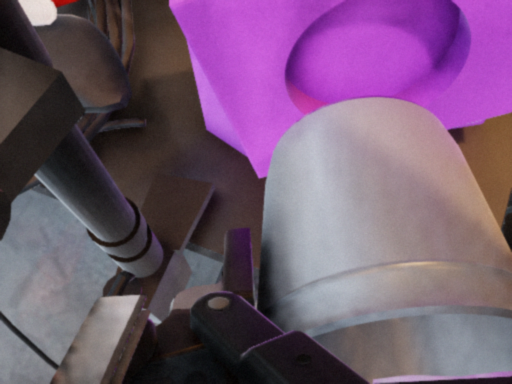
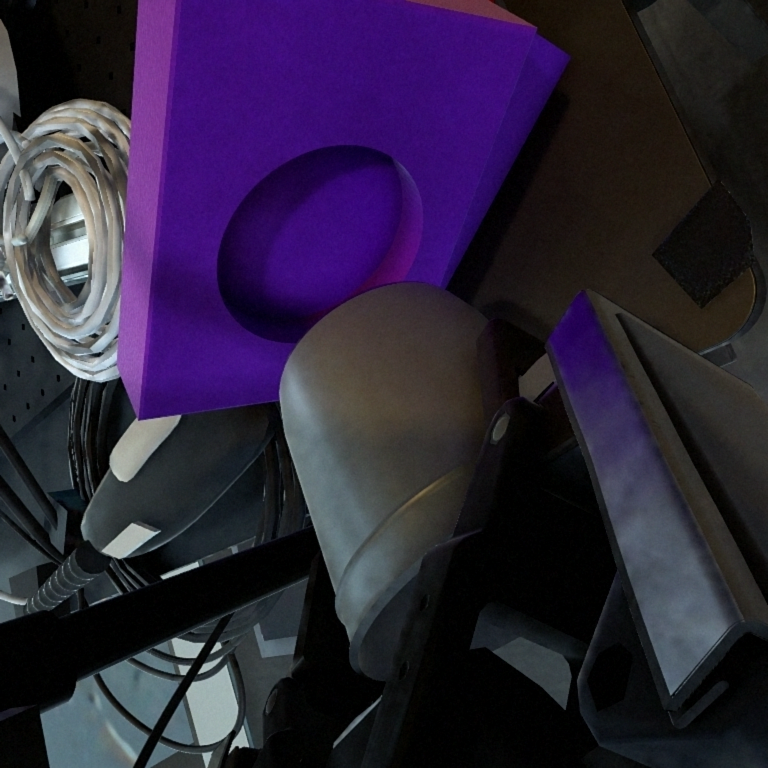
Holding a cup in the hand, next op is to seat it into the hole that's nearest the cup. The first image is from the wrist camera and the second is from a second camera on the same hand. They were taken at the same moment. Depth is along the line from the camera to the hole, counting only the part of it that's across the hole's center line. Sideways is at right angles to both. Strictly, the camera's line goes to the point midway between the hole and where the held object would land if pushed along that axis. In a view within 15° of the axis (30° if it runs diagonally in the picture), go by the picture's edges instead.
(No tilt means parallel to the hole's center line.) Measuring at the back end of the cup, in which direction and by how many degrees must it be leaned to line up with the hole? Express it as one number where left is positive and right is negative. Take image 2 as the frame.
-4°

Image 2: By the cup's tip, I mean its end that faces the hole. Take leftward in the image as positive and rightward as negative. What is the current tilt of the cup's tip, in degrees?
-4°

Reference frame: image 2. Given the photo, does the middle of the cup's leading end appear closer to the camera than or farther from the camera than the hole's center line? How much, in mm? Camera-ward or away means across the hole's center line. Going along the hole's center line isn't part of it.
12.3 mm farther
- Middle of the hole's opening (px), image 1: (376, 66)
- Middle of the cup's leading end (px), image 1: (357, 155)
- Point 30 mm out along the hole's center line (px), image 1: (397, 130)
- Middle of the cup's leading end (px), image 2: (374, 361)
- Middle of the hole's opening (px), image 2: (326, 253)
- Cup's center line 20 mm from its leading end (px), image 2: (407, 412)
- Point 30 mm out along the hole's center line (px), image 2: (374, 313)
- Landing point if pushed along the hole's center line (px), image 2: (323, 294)
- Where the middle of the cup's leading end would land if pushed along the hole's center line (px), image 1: (338, 83)

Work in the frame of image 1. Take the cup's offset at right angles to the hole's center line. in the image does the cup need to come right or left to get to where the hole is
right

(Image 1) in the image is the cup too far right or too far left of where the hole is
too far left
